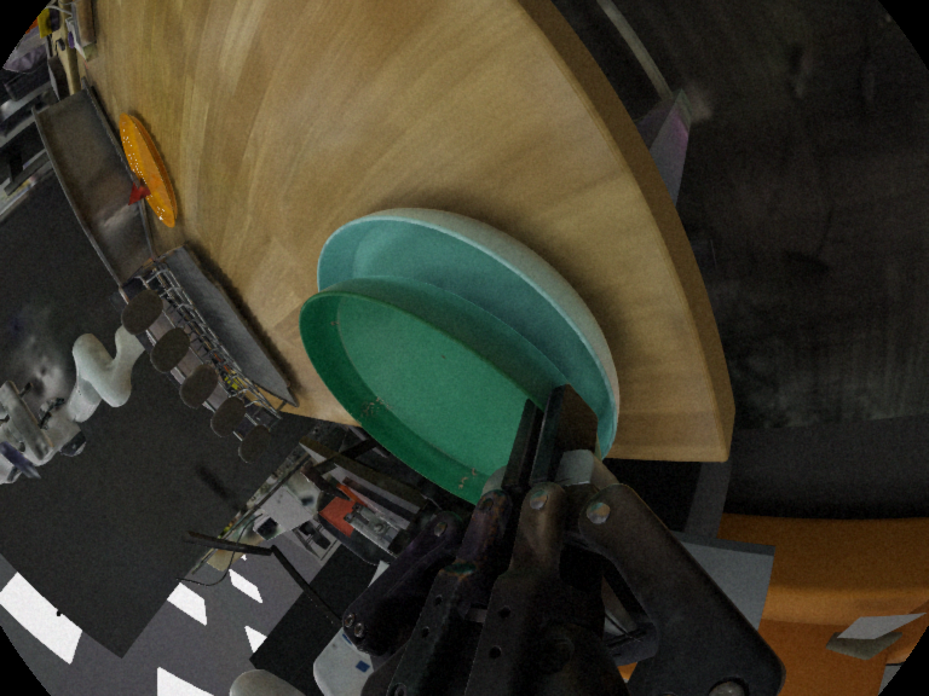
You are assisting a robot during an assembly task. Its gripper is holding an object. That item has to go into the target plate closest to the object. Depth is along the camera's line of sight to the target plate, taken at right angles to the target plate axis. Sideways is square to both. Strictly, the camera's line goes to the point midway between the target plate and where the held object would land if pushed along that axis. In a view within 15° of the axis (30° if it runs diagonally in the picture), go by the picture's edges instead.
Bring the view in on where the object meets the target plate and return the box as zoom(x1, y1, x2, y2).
zoom(200, 50, 690, 540)
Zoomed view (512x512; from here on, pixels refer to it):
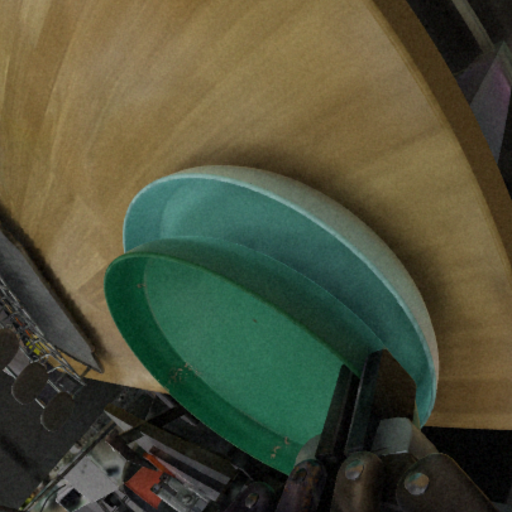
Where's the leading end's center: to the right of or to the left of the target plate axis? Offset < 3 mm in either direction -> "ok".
Right
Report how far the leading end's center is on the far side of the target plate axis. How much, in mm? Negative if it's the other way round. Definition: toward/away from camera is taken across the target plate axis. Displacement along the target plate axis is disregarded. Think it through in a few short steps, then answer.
Leading end at [264, 367], target plate at [254, 341]
Gap along the axis ≈ 2.2 mm
Pushed straight in, it lands at [266, 364]
Its miss has a component of 10.2 px to the far side
Scale that way ≈ 0.85 px/mm
Offset = 10.2 / 0.85 = 12.0 mm
Answer: 12.0
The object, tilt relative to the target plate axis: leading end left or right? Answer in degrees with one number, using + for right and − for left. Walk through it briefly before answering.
Leading end at [264, 367]
20 mm back along its center line: [243, 396]
If it were straight, that would be at [243, 395]
The difference has a component of 0.5 px right
At about 1.97 px/mm, that's 0.5 / 1.97 = 0.3 mm
Its rear end leans asin(0.3 / 20) = 1° that way, so its leading end points left
Answer: -1
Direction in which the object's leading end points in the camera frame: [0.52, -0.67, 0.53]
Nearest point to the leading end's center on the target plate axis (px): [252, 344]
